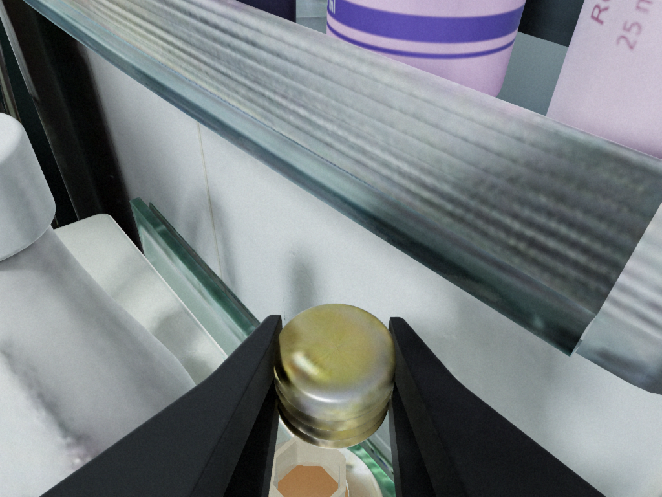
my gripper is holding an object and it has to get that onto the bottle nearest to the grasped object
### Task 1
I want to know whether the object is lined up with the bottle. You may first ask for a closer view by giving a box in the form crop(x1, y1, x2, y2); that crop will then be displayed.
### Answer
crop(210, 287, 420, 497)
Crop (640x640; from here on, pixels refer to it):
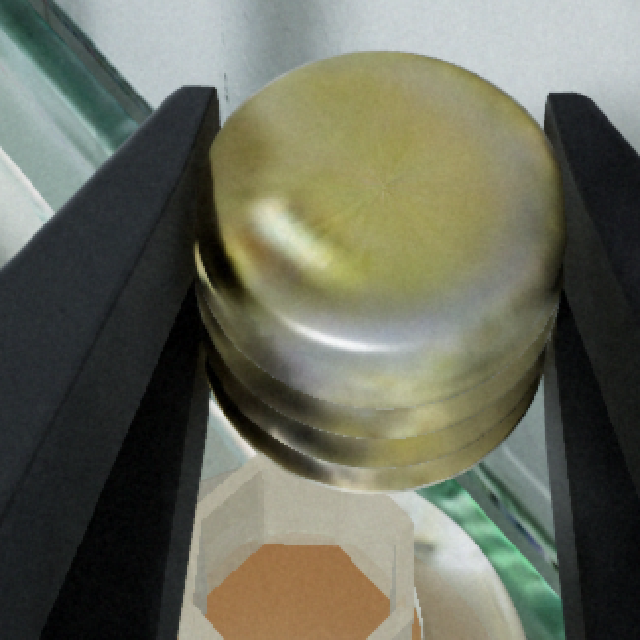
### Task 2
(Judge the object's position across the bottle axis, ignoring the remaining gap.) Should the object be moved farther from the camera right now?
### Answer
No
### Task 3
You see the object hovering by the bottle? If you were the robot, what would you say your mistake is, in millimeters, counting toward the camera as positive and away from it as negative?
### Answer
-6 mm
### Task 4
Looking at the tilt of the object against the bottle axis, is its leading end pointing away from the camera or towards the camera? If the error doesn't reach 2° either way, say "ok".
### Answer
away
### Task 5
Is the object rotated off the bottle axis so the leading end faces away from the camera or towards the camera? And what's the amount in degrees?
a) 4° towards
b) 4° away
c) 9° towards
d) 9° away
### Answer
b
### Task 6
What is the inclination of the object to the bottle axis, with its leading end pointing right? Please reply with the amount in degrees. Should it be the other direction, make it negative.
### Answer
1
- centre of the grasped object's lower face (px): (373, 322)
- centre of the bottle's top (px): (296, 563)
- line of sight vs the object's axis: 29°
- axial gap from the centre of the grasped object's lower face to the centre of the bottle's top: 27 mm
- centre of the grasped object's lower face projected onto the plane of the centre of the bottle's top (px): (362, 496)
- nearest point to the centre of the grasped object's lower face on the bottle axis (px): (297, 393)
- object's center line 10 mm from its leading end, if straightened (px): (378, 242)
